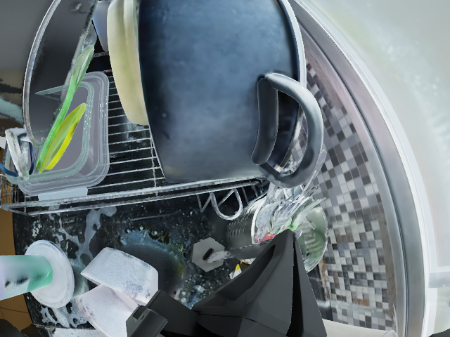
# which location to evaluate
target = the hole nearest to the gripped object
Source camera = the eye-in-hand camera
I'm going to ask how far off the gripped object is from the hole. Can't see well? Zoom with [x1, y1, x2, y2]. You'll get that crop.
[170, 210, 270, 310]
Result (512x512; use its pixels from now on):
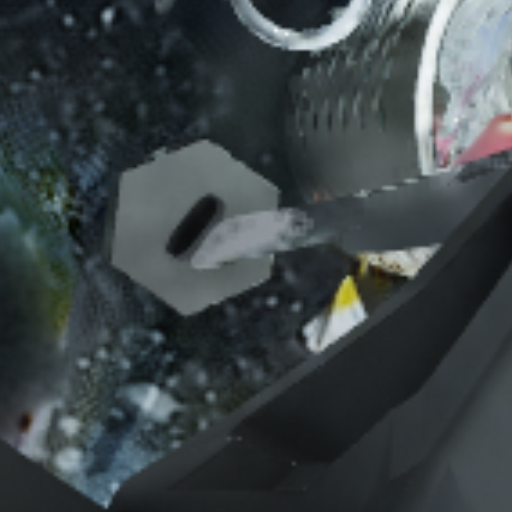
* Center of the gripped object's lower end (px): [205, 245]
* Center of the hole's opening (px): [195, 227]
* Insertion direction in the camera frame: [-0.25, 0.33, 0.91]
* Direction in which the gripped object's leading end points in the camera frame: [-0.33, 0.46, 0.83]

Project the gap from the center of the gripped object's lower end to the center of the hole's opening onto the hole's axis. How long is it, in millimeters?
Can't tell exactly when looking along the axis: roughly 0 to 7 mm. A side view would settle it.
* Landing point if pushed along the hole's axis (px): [203, 244]

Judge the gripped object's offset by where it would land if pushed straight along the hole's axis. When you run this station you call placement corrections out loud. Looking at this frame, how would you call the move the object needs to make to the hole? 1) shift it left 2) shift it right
1

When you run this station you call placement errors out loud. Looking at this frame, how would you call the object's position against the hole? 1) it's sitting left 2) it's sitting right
2

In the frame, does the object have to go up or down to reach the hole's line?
It has to go up in the frame.

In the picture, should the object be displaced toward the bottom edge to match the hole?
No

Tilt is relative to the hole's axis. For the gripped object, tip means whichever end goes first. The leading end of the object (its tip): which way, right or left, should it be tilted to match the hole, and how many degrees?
Right, 5°

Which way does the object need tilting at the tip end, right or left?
Right

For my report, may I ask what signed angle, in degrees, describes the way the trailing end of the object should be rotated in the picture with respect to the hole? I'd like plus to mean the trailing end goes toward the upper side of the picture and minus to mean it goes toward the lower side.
-8°

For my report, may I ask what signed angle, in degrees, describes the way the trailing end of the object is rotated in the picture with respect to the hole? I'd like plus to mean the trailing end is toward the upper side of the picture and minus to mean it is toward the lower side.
+8°
